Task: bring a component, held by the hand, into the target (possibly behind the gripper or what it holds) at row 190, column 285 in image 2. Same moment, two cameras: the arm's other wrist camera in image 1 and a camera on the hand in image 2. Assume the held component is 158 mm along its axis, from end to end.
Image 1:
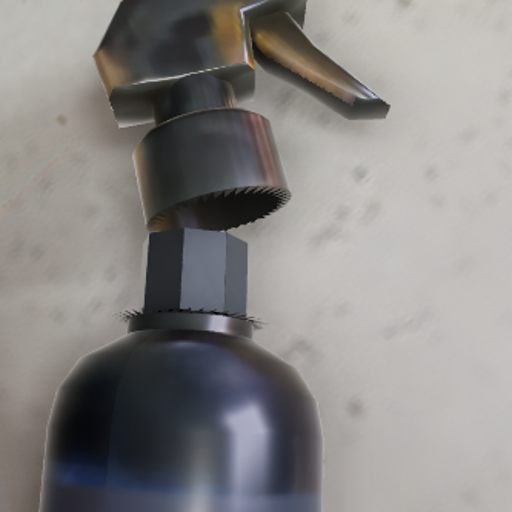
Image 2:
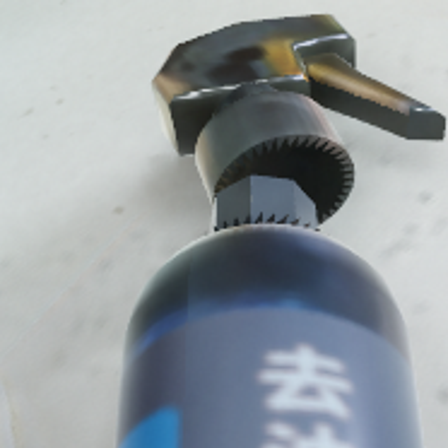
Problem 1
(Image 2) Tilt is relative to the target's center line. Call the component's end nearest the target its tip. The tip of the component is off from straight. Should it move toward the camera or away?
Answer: toward

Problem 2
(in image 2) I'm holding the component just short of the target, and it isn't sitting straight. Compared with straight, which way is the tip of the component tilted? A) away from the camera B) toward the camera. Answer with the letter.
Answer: A

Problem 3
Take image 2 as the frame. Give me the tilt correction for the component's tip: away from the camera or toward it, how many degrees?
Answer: Toward the camera, 7°

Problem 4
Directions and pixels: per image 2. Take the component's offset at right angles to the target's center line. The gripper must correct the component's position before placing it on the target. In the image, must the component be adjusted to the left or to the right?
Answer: To the right

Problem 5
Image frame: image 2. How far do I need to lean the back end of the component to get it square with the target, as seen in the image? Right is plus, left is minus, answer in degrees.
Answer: 13°
